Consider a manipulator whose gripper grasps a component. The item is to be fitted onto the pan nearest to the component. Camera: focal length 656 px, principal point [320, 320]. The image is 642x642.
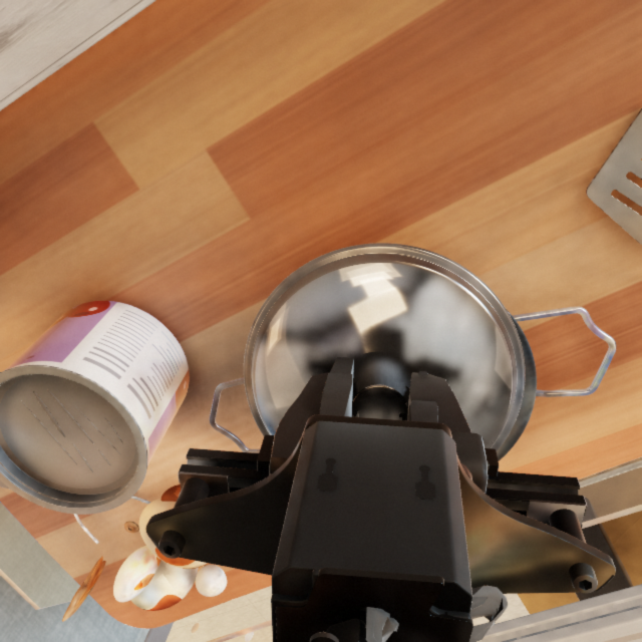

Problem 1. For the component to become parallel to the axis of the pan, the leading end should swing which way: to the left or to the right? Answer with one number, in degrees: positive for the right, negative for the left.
0
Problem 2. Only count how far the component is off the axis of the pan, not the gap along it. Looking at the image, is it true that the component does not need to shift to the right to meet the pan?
No
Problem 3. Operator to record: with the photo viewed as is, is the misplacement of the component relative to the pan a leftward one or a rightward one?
Leftward
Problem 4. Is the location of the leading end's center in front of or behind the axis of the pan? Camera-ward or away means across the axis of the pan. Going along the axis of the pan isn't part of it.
In front
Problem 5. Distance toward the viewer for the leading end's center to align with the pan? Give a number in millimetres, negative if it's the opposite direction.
-15.3
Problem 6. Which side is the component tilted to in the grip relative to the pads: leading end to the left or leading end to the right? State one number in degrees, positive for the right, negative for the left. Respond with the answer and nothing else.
0
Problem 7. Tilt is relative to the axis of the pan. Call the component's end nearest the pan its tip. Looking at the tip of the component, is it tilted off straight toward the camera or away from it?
Away
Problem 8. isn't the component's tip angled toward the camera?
no
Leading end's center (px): [381, 378]
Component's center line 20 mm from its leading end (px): [379, 406]
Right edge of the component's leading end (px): [523, 385]
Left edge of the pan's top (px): [263, 384]
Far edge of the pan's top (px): [391, 496]
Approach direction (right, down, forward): [0.11, -0.45, 0.89]
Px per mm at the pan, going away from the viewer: 2.4
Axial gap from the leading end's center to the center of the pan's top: 16.6 mm
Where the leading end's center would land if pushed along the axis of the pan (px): [382, 353]
